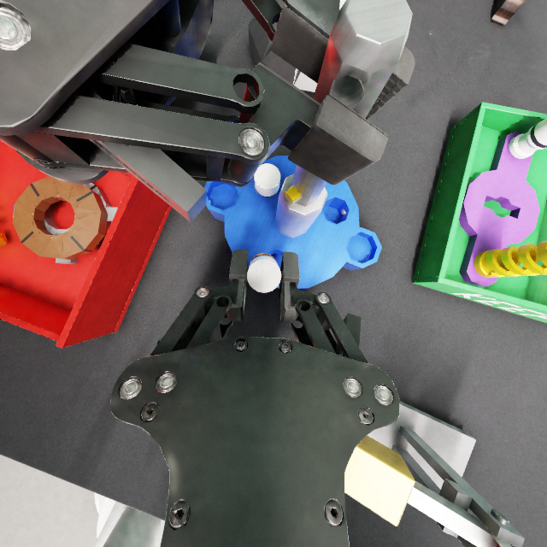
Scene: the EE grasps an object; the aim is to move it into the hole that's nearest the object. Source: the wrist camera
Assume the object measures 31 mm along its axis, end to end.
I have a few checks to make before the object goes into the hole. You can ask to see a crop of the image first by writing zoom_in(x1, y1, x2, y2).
zoom_in(230, 210, 330, 310)
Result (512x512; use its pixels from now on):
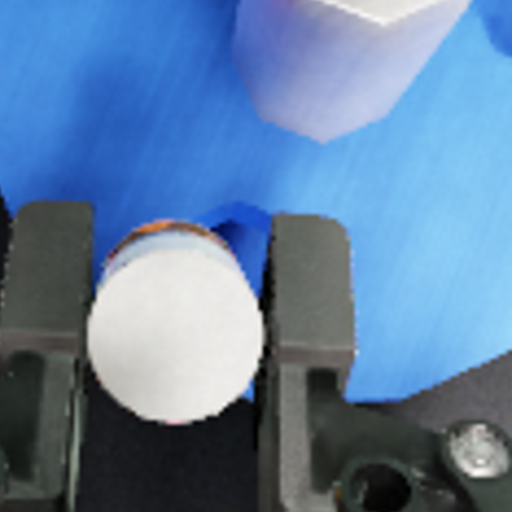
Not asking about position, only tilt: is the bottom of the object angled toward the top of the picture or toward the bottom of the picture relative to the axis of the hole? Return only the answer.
up
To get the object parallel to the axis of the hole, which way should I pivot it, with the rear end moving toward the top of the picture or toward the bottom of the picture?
up
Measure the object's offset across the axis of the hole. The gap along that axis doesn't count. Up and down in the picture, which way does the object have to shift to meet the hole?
Up
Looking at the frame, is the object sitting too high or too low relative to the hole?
Too low
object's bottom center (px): (171, 289)
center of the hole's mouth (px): (238, 271)
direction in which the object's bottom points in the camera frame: [-0.06, -0.18, 0.98]
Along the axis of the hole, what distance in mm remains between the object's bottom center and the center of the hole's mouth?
Unclear when looking along the axis: probably 0 to 17 mm. A look from the side would settle it.
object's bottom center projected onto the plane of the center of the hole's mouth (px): (172, 298)
